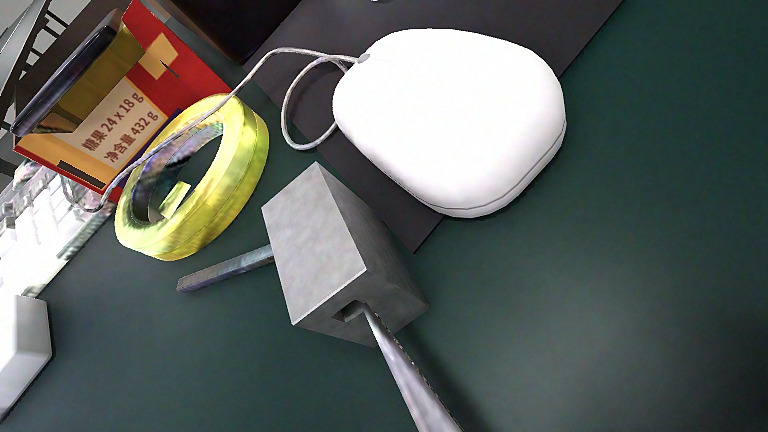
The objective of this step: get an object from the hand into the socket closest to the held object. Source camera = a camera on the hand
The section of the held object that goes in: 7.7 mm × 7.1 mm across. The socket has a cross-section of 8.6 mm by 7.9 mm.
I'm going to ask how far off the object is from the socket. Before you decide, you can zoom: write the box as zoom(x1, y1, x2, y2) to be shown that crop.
zoom(300, 272, 460, 432)
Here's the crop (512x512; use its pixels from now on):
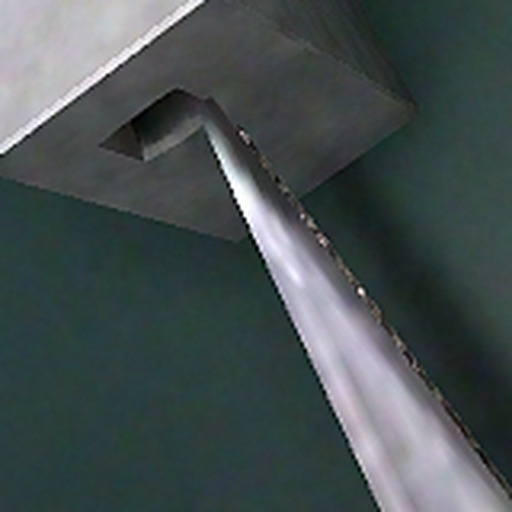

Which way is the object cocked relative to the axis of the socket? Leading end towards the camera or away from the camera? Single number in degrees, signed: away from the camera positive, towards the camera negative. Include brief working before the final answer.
If it were straight, the object would be seen about 63° from end-on
It's seen about 58° from end-on
Its rear end leans 63 - 58 = 5° towards the camera, so its leading end points away from the camera
So: 5

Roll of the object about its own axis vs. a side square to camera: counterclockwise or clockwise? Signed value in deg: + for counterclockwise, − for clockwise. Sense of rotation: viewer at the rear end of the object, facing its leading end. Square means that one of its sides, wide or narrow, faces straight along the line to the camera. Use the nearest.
8

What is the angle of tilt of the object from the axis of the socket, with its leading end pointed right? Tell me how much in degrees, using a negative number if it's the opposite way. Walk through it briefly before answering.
Leading end at (220, 118)
30 mm back along its center line: (420, 454)
If it were straight, that would be at (381, 489)
The difference has a component of 47.8 px right
At about 15.1 px/mm, that's 47.8 / 15.1 = 3.2 mm
Its rear end leans asin(3.2 / 30) = 6° that way, so its leading end points left
So: -6

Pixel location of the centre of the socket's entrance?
(162, 126)

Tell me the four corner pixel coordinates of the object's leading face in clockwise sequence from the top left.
(194, 108), (212, 94), (244, 127), (227, 140)

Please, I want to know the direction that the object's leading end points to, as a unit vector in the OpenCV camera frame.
[-0.47, -0.56, 0.68]

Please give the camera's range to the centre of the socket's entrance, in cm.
10.0 cm

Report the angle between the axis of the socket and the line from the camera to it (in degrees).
62

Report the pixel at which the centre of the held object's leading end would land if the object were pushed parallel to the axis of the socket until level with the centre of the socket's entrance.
(212, 100)
